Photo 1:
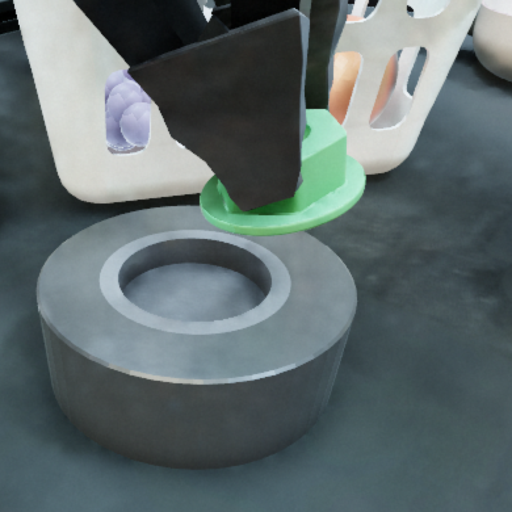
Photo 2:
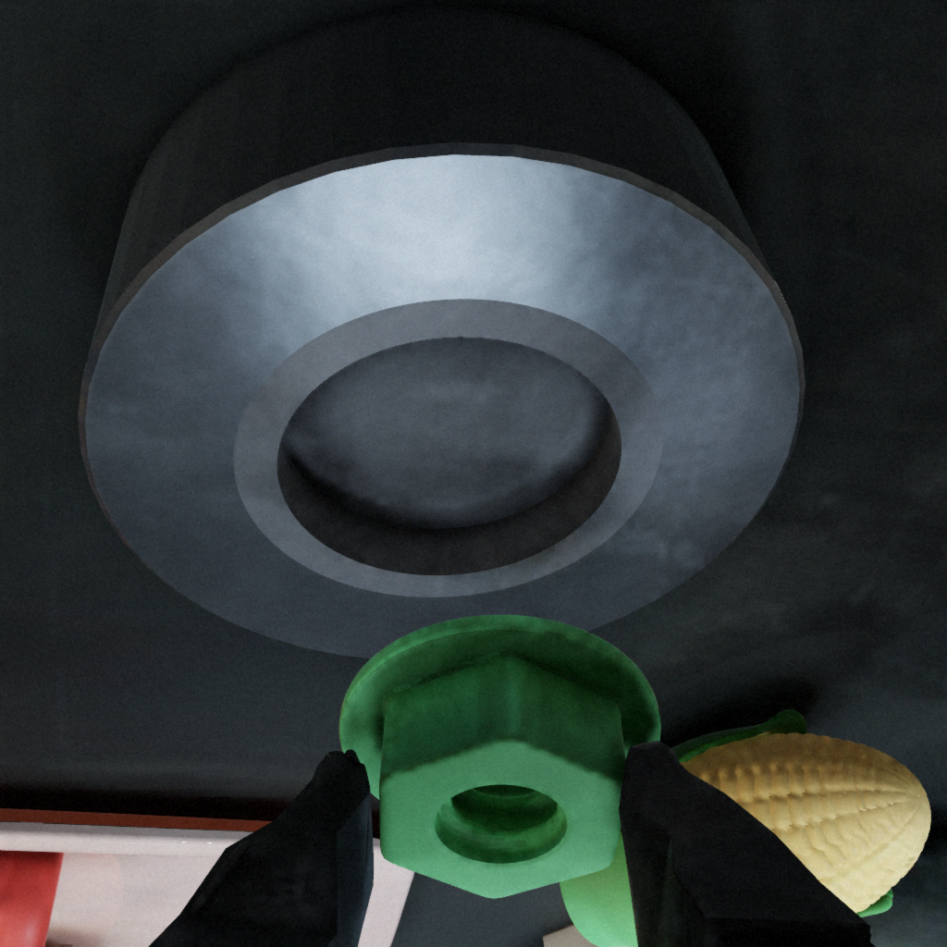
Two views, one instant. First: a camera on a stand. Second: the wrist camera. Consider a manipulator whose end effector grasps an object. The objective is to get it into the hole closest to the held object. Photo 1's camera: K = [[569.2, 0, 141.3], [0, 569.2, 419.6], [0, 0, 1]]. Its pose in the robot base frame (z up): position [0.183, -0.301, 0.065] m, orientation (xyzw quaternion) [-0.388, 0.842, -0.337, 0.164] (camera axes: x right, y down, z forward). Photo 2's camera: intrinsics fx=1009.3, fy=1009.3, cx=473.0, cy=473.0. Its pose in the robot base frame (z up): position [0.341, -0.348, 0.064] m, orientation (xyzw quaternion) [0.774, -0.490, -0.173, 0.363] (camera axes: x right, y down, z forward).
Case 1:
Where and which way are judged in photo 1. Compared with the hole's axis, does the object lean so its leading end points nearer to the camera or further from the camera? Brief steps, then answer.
Leading end at [279, 193]
10 mm back along its center line: [277, 147]
If it were straight, that would be at [287, 145]
The difference has a component of 1.0 px nearer to the camera
At about 1.88 px/mm, that's 1.0 / 1.88 = 0.5 mm
Its rear end leans asin(0.5 / 10) = 3° that way, so its leading end points further from the camera
Answer: Further

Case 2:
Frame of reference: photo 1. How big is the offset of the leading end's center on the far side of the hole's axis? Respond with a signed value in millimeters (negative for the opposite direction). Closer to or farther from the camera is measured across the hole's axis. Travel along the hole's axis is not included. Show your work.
Photo 1: leading end at [279, 193], hole at [194, 276]
Photo 2: leading end at [499, 725], hole at [451, 470]
Let g be the gap along the axis, d the offset away from photo 1's camera, and s the offset to the right in photo 1
s ≈ 17.5 mm
In photo 1 it looks 17.9 mm out along the axis: 0.85 g + 0.52 d - 0.04 s = 17.9
In photo 2 it looks 2.4 mm across the axis (right is positive): 0.99 d + 0.17 s = 2.4
Solving: g = 22.2 mm, d = -0.6 mm
Answer: -0.6

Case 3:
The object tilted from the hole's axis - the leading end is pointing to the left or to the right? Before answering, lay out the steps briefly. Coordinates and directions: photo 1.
Leading end at [279, 193]
10 mm back along its center line: [277, 147]
If it were straight, that would be at [287, 145]
The difference has a component of 9.9 px to the left
At about 5.0 px/mm, that's 9.9 / 5.0 = 2.0 mm
Its rear end leans asin(2.0 / 10) = 12° that way, so its leading end points to the right
Answer: Right

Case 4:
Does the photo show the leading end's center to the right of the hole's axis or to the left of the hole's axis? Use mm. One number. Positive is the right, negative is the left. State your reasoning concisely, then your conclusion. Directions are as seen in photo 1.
Leading end at [279, 193], hole at [194, 276]
Gap along the axis ≈ 22.1 mm
Pushed straight in, it lands at [265, 282]
Its miss has a component of 71.4 px to the right
Scale that way ≈ 4.09 px/mm
Offset = 71.4 / 4.09 = 17.5 mm
Answer: 17.5
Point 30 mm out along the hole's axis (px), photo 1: [201, 151]
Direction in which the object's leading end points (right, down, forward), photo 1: [0.22, 0.66, 0.71]
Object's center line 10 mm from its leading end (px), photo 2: [500, 804]
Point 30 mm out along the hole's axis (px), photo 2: [475, 711]
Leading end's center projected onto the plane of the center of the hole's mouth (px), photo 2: [480, 563]

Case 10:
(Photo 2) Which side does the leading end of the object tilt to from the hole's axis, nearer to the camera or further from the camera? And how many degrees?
11° further
